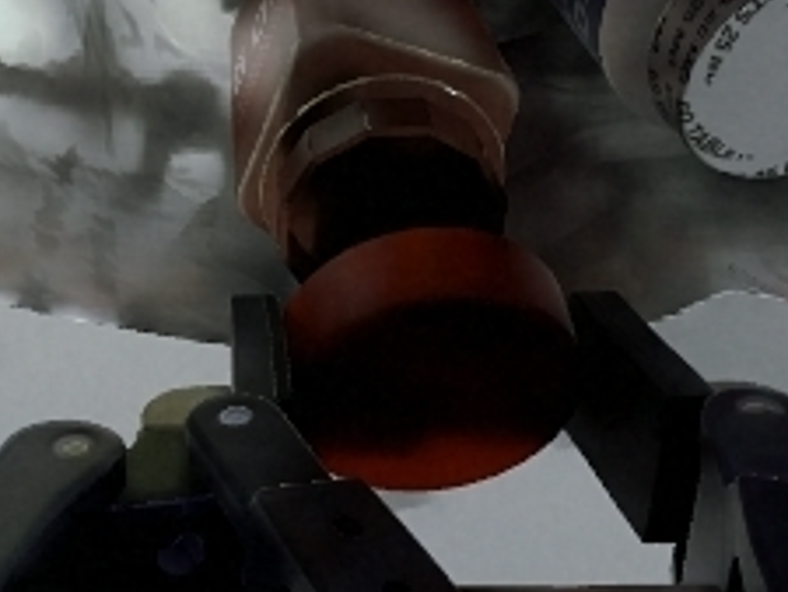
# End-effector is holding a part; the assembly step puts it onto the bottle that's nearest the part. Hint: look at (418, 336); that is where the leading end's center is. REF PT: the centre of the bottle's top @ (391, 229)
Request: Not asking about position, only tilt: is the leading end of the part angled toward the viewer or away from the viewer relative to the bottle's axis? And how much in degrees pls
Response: 5° toward
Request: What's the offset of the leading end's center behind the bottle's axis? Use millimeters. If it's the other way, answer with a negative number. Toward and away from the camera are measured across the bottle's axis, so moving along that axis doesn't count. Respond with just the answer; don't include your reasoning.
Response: 7.5
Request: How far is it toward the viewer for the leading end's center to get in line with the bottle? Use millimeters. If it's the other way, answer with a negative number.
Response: 7.5
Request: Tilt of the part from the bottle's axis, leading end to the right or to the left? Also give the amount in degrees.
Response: 2° right
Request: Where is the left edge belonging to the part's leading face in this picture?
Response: (282, 367)
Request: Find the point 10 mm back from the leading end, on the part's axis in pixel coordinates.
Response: (428, 383)
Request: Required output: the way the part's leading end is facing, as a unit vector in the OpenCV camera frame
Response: [0.01, -0.69, 0.72]
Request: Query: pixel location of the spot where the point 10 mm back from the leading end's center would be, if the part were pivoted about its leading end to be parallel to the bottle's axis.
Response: (429, 378)
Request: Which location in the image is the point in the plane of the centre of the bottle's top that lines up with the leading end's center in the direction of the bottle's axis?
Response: (400, 265)
